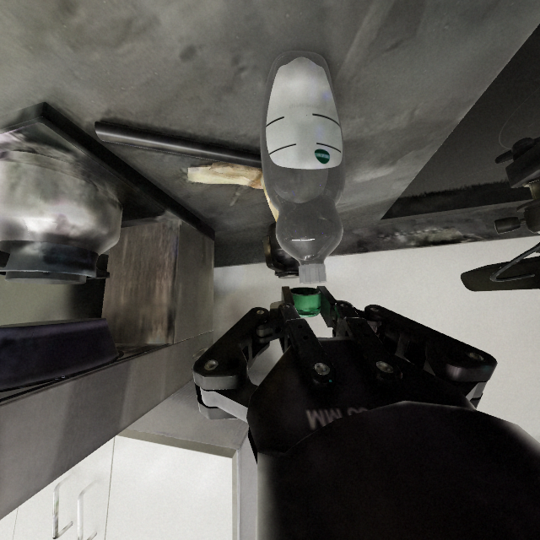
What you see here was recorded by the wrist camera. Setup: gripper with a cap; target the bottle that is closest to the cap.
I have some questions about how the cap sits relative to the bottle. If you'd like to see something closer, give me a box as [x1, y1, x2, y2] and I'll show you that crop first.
[260, 240, 360, 340]
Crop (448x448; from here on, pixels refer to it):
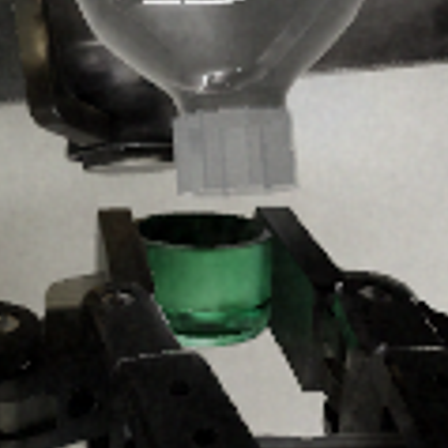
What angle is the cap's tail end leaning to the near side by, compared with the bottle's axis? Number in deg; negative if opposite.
-17
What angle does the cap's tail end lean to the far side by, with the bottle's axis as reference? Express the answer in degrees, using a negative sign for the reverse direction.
+17
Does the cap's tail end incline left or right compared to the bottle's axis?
left
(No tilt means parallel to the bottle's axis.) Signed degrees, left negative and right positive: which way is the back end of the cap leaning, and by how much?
-4°
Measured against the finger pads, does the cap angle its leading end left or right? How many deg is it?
0°
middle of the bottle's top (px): [238, 192]
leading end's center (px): [197, 228]
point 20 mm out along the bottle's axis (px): [246, 290]
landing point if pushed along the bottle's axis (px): [195, 195]
